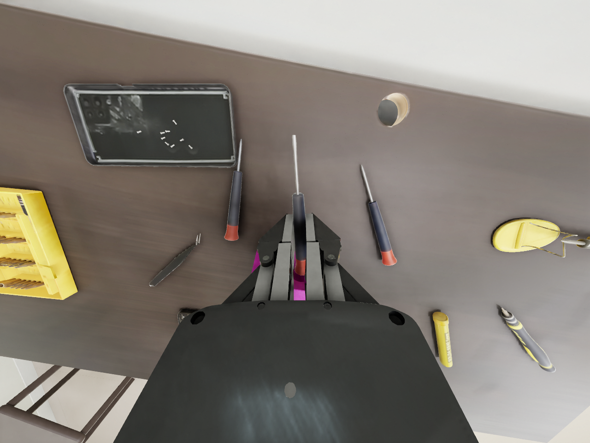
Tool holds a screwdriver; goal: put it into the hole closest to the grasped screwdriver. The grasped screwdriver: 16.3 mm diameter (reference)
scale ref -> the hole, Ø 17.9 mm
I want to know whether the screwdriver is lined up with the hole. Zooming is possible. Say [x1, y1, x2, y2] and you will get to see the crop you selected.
[270, 210, 370, 310]
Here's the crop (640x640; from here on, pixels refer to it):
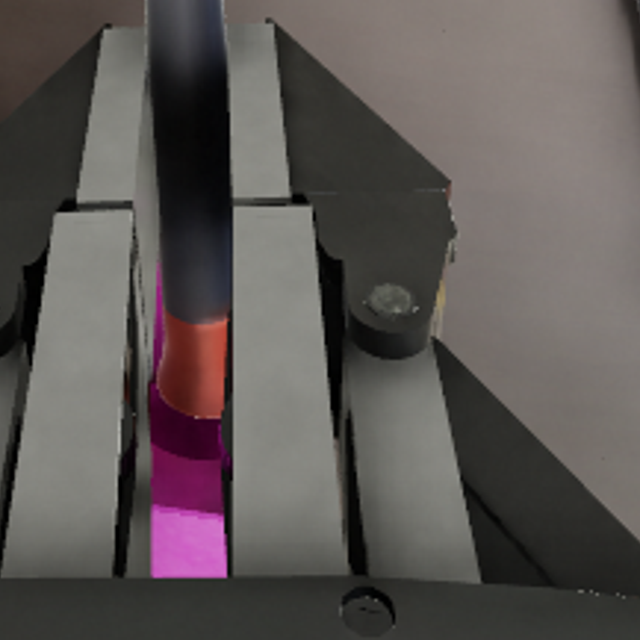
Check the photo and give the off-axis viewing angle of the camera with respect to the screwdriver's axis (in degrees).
44.4 deg
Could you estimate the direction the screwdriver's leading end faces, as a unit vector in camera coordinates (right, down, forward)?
[0.07, 0.86, 0.50]
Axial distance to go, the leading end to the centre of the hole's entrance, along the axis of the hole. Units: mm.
3.2 mm
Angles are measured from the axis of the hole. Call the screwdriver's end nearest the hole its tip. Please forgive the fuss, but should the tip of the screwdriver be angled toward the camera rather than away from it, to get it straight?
Yes
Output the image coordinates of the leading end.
(209, 381)
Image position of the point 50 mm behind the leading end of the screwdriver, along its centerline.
(191, 109)
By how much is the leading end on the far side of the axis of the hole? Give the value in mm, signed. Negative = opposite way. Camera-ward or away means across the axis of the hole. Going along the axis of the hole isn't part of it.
7.2
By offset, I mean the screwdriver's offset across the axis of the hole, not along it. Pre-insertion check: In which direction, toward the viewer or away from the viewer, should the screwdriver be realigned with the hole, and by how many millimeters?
Toward the viewer, 7.2 mm
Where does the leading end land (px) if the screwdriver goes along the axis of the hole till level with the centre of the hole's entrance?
(203, 398)
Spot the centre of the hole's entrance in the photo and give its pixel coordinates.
(185, 420)
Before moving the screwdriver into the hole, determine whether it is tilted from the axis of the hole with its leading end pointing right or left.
right
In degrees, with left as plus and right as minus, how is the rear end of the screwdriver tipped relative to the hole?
+15.4°
